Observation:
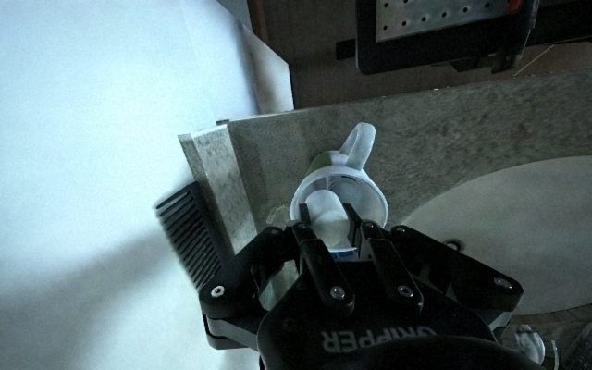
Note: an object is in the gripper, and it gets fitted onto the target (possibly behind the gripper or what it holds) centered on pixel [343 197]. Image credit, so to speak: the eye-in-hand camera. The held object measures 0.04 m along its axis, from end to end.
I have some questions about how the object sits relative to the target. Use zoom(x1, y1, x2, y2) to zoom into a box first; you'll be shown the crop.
zoom(260, 150, 380, 270)
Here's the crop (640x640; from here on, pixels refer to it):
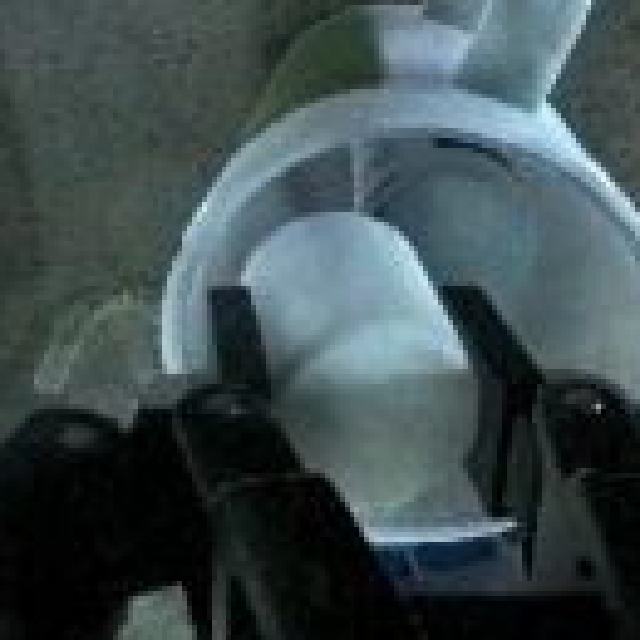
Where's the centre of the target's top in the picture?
[444, 252]
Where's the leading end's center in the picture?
[329, 295]
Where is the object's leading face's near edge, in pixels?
[319, 210]
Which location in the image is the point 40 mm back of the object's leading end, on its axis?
[371, 425]
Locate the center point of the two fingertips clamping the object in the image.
[337, 334]
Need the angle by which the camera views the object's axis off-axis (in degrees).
30°
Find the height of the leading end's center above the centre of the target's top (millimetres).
16.6 mm
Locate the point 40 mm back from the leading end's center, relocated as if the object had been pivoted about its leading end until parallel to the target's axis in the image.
[326, 437]
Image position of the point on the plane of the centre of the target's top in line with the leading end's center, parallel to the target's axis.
[330, 252]
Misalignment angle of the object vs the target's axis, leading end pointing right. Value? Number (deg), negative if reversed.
-10
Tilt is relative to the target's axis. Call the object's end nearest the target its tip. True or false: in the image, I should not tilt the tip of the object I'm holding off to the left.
True
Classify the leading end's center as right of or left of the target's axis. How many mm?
Left, 22.1 mm
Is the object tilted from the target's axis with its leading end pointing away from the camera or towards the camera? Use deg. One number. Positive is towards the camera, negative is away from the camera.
-2
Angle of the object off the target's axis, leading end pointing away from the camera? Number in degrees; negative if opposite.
2
